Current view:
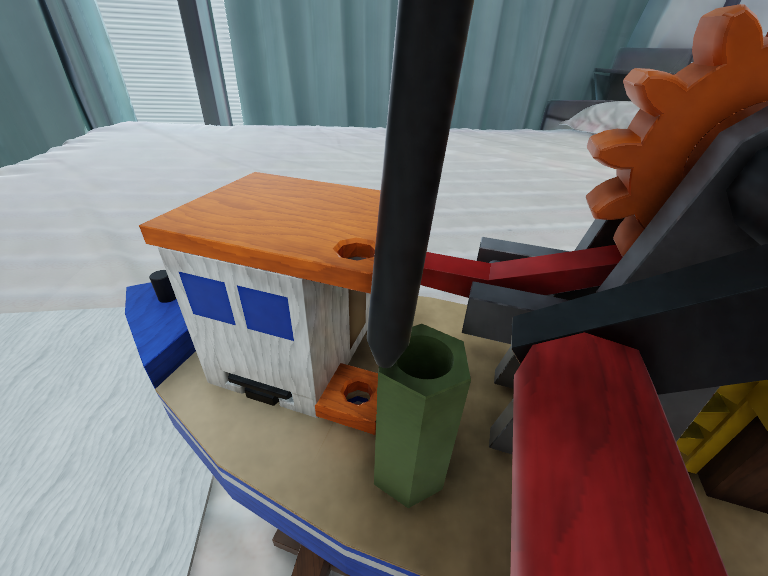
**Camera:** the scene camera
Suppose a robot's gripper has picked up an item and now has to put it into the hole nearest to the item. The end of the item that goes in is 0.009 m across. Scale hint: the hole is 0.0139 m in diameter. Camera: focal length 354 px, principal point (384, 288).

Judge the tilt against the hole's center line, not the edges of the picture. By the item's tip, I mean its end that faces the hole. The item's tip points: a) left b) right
a

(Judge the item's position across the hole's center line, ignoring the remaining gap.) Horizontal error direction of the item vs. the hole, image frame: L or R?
L

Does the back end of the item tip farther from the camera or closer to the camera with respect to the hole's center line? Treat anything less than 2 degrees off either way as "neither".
neither

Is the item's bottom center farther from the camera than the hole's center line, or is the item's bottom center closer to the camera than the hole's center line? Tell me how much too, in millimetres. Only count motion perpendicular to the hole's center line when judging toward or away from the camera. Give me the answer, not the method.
closer, 5 mm

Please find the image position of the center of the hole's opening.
(423, 355)

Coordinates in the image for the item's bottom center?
(384, 361)

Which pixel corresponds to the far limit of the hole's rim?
(424, 335)

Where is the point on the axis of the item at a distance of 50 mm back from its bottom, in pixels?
(420, 110)

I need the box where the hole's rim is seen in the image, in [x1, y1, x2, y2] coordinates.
[393, 335, 453, 379]

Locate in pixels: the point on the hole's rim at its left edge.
(393, 352)

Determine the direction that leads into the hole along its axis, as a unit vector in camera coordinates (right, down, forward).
[-0.04, 0.82, 0.57]

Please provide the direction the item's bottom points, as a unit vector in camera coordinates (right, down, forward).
[-0.10, 0.82, 0.57]

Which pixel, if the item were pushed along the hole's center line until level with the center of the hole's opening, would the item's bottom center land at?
(384, 367)

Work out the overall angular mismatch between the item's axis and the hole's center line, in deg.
4 degrees
